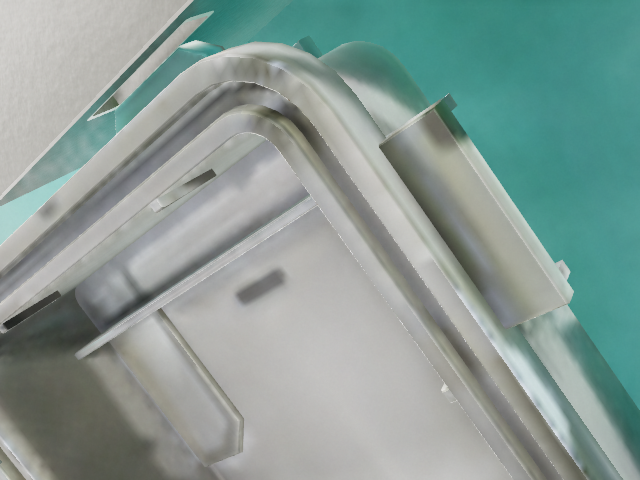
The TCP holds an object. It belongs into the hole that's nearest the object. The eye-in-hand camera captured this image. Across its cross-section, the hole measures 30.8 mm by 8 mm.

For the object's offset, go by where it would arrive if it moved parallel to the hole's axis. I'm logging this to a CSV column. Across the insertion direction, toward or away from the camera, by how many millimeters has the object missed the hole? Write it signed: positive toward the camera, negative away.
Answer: 2.0

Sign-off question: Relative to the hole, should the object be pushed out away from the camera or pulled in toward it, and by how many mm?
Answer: Out away from the camera, 2.0 mm

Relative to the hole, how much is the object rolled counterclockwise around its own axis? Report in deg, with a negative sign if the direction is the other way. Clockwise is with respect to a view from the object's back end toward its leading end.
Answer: -0.3

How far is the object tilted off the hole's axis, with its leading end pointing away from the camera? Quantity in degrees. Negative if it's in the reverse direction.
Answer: -0.3

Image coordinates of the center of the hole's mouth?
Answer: (147,68)

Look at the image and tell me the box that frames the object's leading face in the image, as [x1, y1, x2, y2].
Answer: [108, 34, 202, 114]

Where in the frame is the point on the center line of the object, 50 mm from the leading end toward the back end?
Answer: (313,296)

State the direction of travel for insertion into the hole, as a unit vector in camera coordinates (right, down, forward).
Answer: [-0.58, -0.81, -0.10]

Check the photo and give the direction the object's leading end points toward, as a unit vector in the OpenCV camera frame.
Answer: [-0.58, -0.81, -0.10]

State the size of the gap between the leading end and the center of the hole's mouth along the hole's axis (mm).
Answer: 2.1 mm

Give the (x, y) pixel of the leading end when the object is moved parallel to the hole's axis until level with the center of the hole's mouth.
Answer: (146,66)
